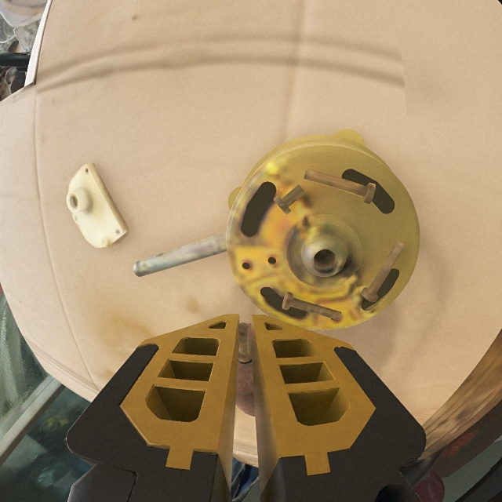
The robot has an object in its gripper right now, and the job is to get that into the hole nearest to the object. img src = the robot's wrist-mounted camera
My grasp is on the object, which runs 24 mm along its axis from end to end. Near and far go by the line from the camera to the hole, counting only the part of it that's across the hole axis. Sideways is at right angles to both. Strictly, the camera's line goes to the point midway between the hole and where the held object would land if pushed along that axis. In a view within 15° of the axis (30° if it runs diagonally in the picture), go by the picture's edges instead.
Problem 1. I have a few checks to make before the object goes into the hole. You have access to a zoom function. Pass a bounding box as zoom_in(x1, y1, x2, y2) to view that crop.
zoom_in(190, 290, 290, 390)
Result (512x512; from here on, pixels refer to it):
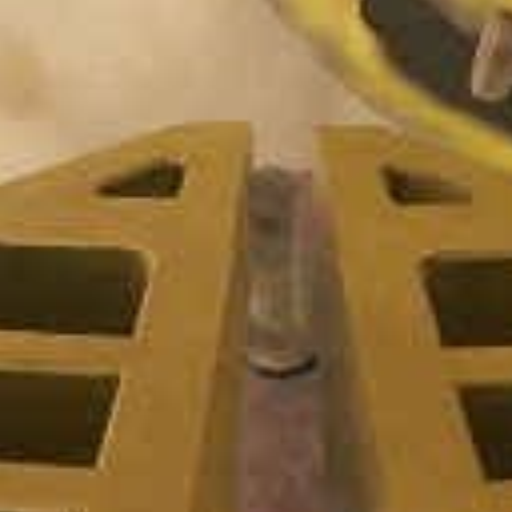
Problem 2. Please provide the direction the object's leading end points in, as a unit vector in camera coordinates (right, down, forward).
[0.00, 0.75, 0.66]
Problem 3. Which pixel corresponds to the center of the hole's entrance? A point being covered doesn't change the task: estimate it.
(287, 337)
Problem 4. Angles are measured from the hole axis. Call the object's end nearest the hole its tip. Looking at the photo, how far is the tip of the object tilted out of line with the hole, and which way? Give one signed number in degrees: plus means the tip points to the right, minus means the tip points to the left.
-11°
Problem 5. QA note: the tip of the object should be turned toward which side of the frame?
Right
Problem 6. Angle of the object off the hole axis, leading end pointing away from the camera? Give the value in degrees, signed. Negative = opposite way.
11
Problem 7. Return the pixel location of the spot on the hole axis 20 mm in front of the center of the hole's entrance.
(216, 210)
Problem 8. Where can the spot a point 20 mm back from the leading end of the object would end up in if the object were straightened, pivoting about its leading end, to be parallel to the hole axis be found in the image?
(203, 200)
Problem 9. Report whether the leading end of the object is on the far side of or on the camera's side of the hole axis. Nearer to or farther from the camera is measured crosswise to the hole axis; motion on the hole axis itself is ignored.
camera's side
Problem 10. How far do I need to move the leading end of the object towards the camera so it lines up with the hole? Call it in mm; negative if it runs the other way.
-3
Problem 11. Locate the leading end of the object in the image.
(279, 336)
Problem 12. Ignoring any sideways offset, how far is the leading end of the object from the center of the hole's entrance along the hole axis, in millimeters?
5 mm
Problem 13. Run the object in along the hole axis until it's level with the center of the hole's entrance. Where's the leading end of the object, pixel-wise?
(294, 363)
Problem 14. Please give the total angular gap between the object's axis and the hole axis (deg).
15 deg
